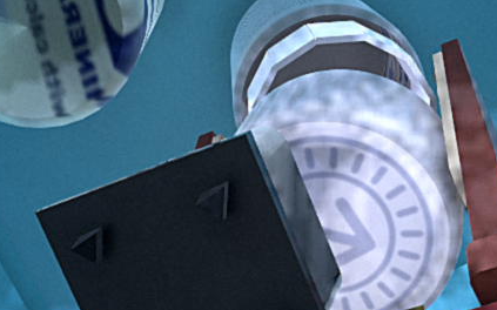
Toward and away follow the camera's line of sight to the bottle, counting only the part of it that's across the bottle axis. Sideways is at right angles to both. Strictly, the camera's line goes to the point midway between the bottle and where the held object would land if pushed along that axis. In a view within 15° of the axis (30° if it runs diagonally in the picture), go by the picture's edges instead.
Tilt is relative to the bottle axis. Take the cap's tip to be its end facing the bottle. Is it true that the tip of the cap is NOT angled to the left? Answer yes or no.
yes

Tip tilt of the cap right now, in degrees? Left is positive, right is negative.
-15°

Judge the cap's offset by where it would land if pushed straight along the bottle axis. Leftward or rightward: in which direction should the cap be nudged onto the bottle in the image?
Rightward

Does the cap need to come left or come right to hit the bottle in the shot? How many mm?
Right, 4.8 mm

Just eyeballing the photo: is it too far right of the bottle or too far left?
It's too far left.

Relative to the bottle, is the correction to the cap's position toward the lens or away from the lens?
Toward the lens

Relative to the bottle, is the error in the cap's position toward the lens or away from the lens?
Away from the lens

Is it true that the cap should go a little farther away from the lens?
No
